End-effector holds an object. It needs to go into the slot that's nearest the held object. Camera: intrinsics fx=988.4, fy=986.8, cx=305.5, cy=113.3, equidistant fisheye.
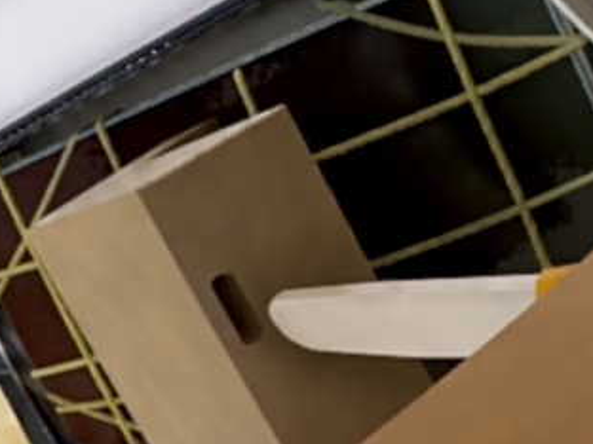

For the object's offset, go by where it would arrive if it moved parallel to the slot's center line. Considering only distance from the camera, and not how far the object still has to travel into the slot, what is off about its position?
It is too far from the camera

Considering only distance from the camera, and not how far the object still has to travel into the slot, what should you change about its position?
Move it closer to the camera

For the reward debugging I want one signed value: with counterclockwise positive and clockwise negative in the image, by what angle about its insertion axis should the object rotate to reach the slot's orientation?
-9°

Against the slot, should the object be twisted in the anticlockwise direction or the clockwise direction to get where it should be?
clockwise

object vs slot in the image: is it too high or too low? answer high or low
low

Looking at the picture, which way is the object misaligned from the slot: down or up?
Down

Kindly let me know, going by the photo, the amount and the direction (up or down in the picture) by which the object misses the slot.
Down, 1.8 mm

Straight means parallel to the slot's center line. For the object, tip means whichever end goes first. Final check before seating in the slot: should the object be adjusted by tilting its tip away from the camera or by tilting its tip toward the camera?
It should be adjusted by tilting its tip 3° toward the camera.
